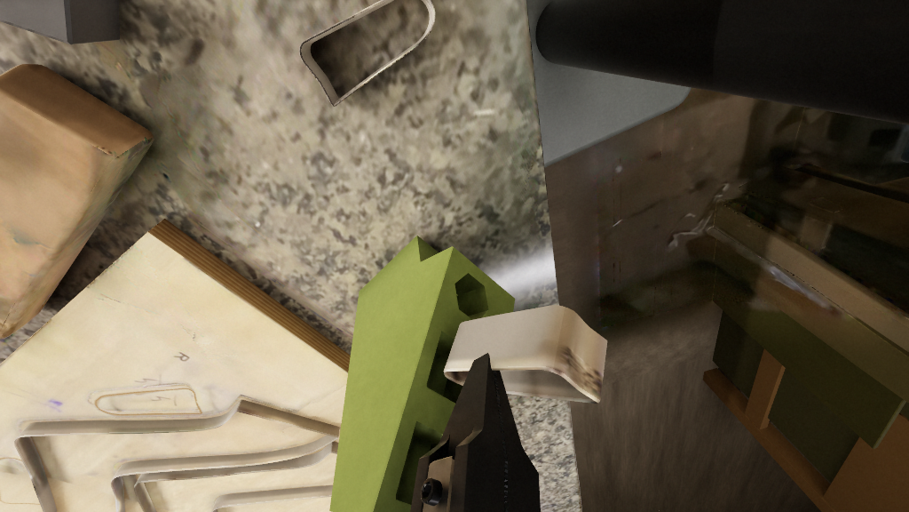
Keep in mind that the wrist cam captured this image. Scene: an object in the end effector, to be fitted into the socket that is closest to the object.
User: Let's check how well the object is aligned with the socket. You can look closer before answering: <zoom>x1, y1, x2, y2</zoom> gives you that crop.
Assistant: <zoom>330, 220, 600, 490</zoom>
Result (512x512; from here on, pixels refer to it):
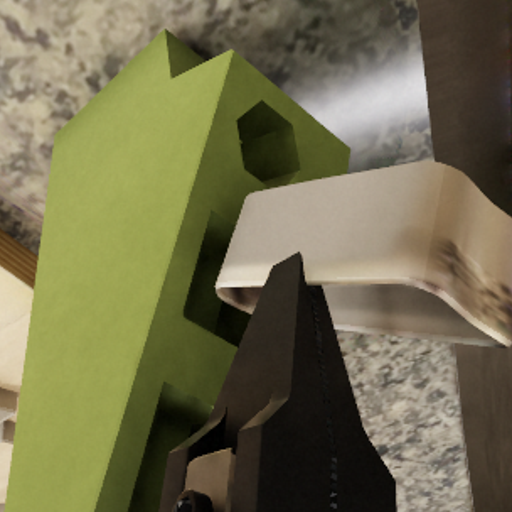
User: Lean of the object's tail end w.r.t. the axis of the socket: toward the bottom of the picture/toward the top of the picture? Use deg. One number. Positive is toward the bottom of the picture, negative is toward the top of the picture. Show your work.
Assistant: Leading end at [242, 258]
50 mm back along its center line: [446, 254]
If it were straight, that would be at [454, 213]
The difference has a component of 39.0 px toward the bottom of the picture
At about 6.51 px/mm, that's 39.0 / 6.51 = 6.0 mm
Its tail end leans asin(6.0 / 50) = 7° that way, so its leading end points toward the top of the picture
=> +7
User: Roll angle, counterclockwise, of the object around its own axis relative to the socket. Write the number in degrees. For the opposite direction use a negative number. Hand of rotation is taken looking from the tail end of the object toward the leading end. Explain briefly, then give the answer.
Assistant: Across its leading end, its midline runs from [227, 303] to [256, 215]
Matched to the socket, that would run from [226, 303] to [256, 215]
So it's rolled about 1° counterclockwise
=> +1
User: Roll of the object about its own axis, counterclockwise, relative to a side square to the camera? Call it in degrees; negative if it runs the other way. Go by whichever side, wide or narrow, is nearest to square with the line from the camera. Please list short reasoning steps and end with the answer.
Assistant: Across its leading end, its midline runs from [227, 303] to [256, 215]
Square to the camera, that would run from [243, 307] to [241, 210]
So it's rolled about 25° clockwise
=> -25
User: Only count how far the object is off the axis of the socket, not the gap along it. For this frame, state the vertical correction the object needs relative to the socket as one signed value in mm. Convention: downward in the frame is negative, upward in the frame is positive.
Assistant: -5.1 mm
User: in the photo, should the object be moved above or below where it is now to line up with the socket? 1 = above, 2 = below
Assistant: 2
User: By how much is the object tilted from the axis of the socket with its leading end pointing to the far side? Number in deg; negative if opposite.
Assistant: +6
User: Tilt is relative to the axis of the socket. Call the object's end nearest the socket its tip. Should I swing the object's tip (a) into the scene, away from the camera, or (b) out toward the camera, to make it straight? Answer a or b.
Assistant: b
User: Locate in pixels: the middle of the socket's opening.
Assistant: [237, 284]
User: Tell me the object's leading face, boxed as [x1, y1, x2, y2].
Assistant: [210, 205, 271, 313]
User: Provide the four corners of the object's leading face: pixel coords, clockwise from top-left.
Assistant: [241, 205], [271, 225], [243, 313], [210, 294]
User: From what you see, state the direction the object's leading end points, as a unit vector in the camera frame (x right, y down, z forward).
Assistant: [-0.64, 0.21, 0.74]
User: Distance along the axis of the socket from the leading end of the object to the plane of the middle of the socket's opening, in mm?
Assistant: 2.8 mm
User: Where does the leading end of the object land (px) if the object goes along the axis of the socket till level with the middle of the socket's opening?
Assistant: [233, 260]
